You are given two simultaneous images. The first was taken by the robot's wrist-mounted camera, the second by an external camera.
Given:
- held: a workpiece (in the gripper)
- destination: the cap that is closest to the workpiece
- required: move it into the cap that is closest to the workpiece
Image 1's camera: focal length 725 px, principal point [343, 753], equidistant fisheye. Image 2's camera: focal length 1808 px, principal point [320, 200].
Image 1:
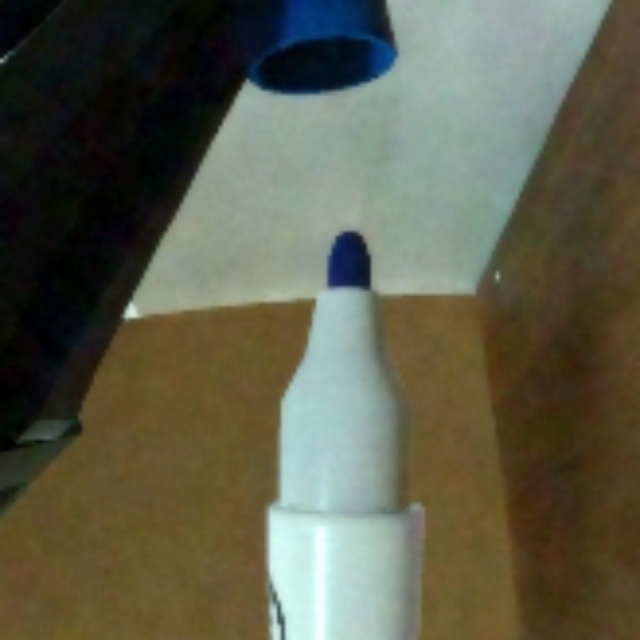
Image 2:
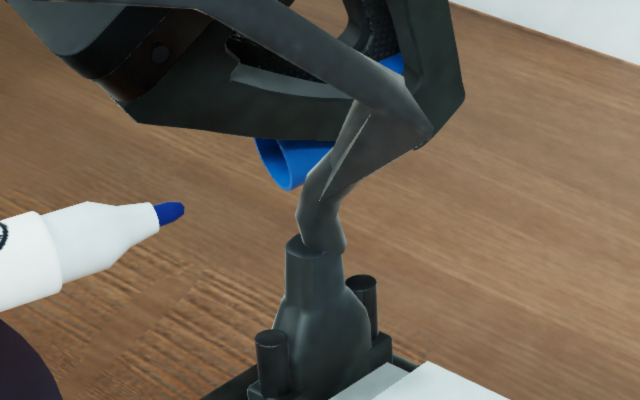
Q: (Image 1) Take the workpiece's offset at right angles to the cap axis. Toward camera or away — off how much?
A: 3.7 mm toward the camera.
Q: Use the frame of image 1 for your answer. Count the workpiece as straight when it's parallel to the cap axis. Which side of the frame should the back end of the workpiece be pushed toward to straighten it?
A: Right
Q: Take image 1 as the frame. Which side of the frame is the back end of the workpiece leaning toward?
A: Left
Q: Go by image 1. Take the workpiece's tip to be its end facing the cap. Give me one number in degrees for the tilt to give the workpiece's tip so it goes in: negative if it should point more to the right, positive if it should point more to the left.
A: +9.2°
